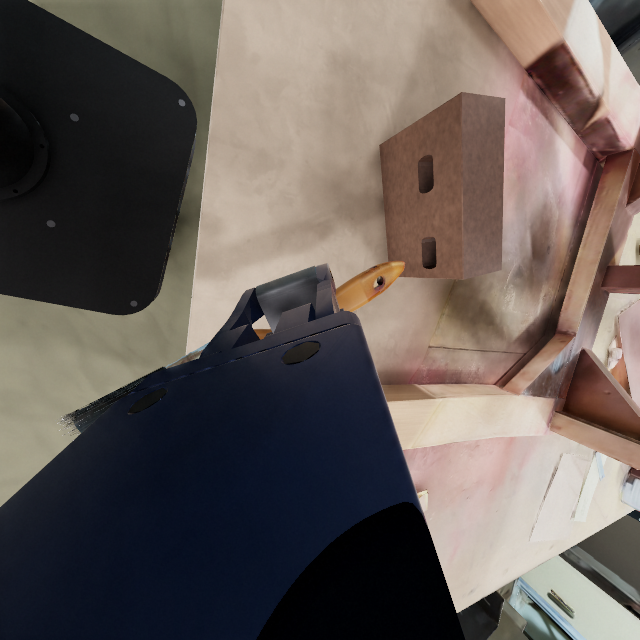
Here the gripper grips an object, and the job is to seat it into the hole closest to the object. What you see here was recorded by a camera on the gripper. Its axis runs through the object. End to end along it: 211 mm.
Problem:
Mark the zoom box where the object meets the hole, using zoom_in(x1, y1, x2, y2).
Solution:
zoom_in(300, 170, 460, 330)
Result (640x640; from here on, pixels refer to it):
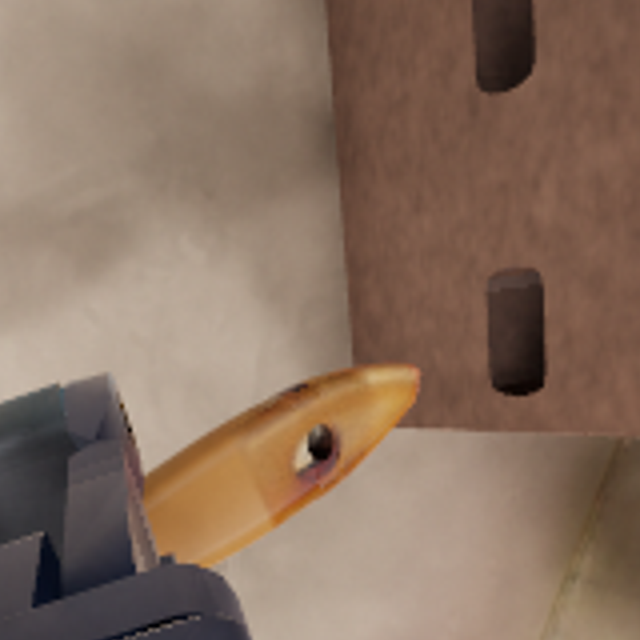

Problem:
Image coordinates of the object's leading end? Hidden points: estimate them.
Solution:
x=415, y=372

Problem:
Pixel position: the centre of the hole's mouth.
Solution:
x=515, y=332

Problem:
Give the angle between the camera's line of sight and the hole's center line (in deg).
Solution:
43.4°

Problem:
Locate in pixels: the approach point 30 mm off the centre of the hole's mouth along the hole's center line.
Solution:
x=397, y=353

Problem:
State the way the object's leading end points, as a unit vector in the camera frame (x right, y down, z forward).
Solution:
[0.76, -0.48, 0.44]

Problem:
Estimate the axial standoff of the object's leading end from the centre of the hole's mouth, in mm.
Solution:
25.9 mm

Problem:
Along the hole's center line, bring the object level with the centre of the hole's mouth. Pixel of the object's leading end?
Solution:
x=515, y=353

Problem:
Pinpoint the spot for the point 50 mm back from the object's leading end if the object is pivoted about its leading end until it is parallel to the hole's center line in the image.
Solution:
x=189, y=415

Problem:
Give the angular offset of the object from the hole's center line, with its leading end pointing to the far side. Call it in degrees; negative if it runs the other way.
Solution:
6.8

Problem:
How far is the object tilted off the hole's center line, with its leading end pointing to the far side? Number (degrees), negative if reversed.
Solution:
6.8

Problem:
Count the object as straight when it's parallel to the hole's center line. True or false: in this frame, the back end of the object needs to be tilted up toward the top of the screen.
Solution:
True

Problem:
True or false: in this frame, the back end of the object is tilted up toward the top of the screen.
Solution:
False

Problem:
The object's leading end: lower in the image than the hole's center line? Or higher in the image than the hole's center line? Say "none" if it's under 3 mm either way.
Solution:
Lower

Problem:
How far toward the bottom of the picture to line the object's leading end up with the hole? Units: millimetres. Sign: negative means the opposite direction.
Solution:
-4.0

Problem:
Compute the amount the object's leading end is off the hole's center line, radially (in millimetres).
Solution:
4.0 mm
